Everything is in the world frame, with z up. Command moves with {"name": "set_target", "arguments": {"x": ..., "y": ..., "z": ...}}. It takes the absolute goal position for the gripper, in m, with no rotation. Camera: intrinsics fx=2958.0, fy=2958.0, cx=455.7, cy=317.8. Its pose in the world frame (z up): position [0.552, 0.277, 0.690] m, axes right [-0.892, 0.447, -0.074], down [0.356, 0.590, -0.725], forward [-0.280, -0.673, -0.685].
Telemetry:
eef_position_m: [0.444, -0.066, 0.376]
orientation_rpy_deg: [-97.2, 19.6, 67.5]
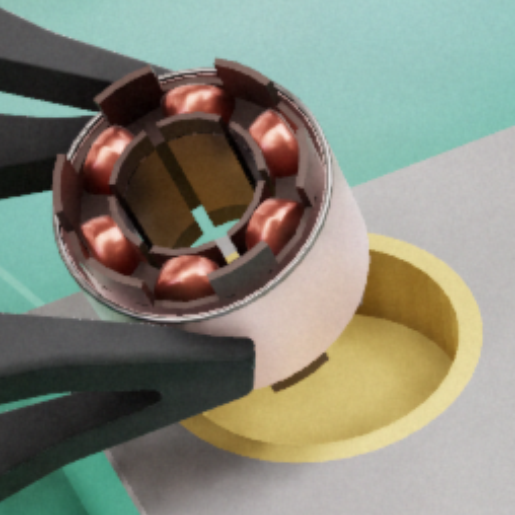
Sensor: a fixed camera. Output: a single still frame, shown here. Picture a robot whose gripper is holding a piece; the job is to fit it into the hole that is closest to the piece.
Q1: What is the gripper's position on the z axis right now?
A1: 0.376
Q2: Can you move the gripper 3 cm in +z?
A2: {"name": "set_target", "arguments": {"x": 0.444, "y": -0.066, "z": 0.406}}
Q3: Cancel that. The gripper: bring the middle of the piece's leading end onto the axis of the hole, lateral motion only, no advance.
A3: {"name": "set_target", "arguments": {"x": 0.434, "y": -0.063, "z": 0.376}}
